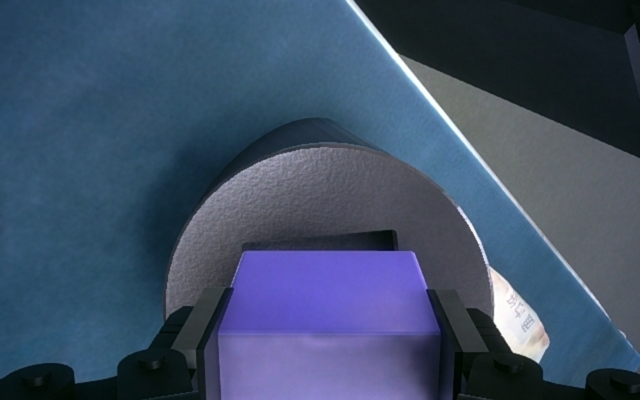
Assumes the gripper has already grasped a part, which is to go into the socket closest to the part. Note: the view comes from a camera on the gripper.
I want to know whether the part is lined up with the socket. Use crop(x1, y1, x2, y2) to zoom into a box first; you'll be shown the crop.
crop(130, 60, 470, 400)
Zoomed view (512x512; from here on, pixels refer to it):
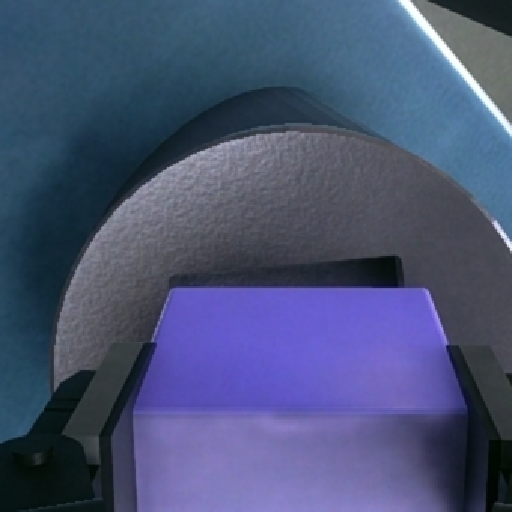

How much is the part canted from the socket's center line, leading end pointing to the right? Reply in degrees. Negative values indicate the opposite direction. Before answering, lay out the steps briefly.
Leading end at [302, 401]
30 mm back along its center line: [303, 484]
If it were straight, that would be at [302, 457]
The difference has a component of 0.8 px to the right
At about 5.85 px/mm, that's 0.8 / 5.85 = 0.1 mm
Its tail end leans asin(0.1 / 30) = 0° that way
So: 0

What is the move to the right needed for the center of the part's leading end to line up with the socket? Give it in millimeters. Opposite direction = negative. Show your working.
Leading end at [302, 401], socket at [297, 377]
Gap along the axis ≈ 21.2 mm
Pushed straight in, it lands at [302, 371]
Its miss has a component of 4.6 px to the right
Scale that way ≈ 4.43 px/mm
Offset = 4.6 / 4.43 = 1.0 mm
So: -1.0

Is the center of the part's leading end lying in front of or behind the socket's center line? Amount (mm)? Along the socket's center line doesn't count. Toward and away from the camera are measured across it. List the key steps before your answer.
Leading end at [302, 401], socket at [297, 377]
Gap along the axis ≈ 21.2 mm
Pushed straight in, it lands at [302, 371]
Its miss has a component of 6.5 px toward the viewer
Scale that way ≈ 4.32 px/mm
Offset = 6.5 / 4.32 = 1.5 mm
So: 1.5 mm in front

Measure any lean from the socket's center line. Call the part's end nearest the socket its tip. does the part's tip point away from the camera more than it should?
no

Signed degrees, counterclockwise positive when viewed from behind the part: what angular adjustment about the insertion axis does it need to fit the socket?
+5

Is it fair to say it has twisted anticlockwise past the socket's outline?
No

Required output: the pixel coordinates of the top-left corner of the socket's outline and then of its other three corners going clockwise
[167, 275], [405, 252], [424, 477], [193, 498]

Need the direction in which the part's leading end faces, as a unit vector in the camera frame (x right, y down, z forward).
[0.01, -0.28, 0.96]

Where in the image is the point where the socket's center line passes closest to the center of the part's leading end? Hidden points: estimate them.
[297, 408]
